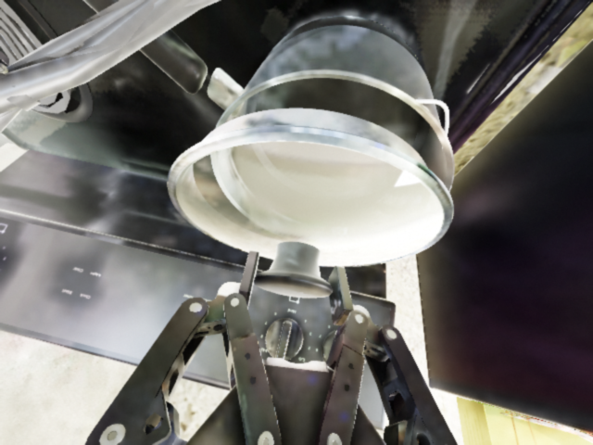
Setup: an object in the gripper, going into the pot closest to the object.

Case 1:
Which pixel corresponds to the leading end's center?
(305, 207)
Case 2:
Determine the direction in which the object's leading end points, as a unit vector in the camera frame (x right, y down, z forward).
[0.13, -0.89, 0.44]
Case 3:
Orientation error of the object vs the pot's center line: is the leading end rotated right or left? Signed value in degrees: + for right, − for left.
-4
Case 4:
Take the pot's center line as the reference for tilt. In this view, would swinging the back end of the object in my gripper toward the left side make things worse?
No
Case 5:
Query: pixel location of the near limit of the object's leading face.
(324, 105)
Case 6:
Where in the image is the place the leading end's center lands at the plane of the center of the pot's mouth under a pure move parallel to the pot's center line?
(308, 196)
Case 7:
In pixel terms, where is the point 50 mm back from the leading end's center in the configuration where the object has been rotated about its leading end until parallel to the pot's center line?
(293, 258)
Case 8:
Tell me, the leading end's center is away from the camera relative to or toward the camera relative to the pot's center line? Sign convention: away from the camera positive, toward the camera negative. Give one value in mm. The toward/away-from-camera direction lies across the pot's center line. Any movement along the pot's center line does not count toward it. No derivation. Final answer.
0.7
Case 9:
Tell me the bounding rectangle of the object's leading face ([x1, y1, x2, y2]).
[192, 108, 432, 246]
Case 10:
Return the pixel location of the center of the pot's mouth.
(317, 197)
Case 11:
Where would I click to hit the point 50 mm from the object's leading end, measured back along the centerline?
(298, 261)
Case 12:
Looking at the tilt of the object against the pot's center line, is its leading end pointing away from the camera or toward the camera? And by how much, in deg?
Toward, 5°
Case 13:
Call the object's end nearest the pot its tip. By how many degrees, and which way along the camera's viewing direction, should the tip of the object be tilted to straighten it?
5° away from the camera
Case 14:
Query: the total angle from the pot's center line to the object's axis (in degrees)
7°
